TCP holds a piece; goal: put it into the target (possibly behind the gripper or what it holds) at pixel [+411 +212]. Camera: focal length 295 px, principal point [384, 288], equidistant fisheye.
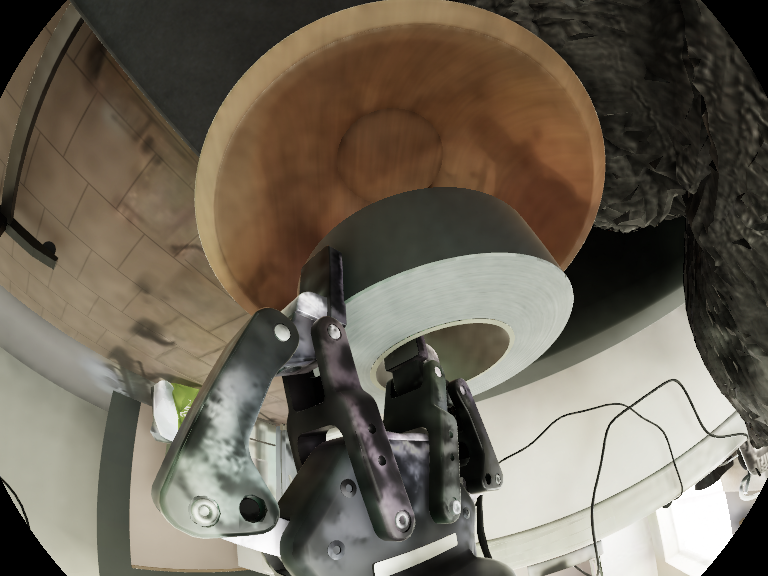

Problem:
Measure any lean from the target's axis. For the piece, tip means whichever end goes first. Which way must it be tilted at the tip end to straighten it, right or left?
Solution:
right

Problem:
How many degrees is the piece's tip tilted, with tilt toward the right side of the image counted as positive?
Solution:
-2°

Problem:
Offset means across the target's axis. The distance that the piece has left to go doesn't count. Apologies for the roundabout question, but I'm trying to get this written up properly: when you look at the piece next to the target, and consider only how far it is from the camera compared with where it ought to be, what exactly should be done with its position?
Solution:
Move it closer to the camera

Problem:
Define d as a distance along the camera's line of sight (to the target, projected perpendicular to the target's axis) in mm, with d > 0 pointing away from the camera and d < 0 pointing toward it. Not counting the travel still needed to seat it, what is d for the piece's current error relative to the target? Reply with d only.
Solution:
5.6

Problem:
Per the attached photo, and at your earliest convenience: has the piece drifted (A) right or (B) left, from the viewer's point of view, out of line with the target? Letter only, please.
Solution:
B

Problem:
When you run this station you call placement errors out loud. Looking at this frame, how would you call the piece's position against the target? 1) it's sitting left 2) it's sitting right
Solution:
1

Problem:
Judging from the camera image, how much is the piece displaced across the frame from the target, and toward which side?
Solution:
10.9 mm toward the left
